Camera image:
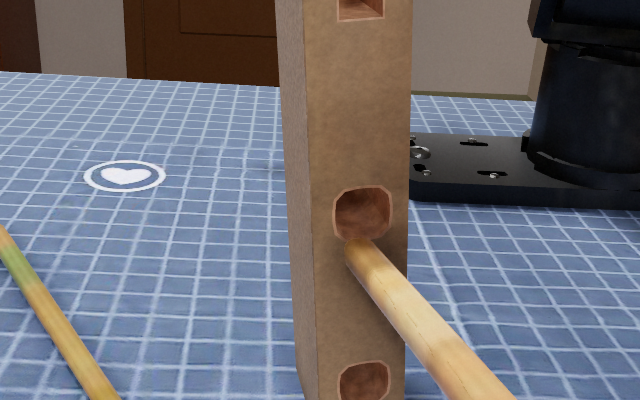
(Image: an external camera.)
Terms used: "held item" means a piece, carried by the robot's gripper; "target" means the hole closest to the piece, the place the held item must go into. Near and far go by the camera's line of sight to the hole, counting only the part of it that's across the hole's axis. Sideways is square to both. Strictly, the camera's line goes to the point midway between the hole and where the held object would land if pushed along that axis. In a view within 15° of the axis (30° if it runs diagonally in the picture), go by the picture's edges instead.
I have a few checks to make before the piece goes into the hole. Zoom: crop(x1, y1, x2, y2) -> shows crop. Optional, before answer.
crop(260, 140, 460, 340)
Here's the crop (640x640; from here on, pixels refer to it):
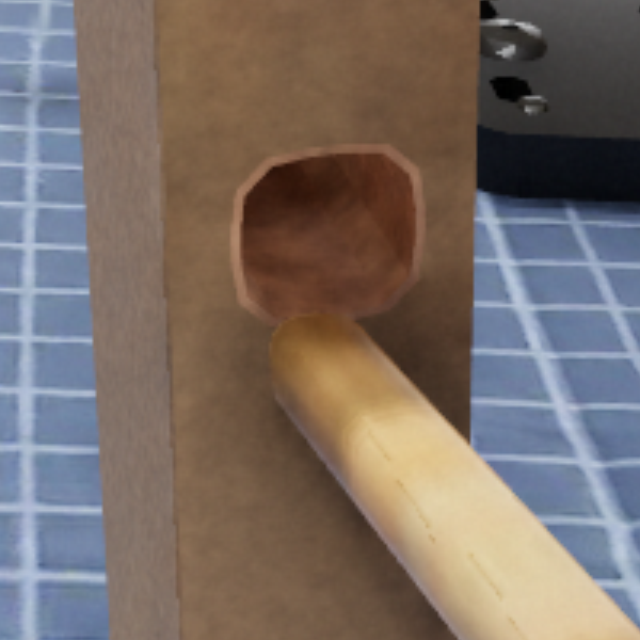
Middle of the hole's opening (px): [328, 236]
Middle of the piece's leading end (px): [306, 348]
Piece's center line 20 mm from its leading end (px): [394, 453]
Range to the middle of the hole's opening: 16.8 cm
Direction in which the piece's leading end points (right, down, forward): [-0.23, -0.27, 0.93]
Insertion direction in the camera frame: [-0.21, -0.42, 0.88]
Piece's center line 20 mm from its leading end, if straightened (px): [383, 498]
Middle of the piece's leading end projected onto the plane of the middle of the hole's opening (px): [299, 335]
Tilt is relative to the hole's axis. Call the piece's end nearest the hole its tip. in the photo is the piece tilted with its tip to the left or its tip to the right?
left
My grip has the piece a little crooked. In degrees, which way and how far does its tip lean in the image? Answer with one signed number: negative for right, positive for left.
6°
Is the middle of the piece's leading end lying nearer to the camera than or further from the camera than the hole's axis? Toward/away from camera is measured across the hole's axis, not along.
Further
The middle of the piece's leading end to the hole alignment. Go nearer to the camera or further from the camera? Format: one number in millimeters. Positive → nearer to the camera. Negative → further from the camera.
6.1
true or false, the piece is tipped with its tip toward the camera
false
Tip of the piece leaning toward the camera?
No
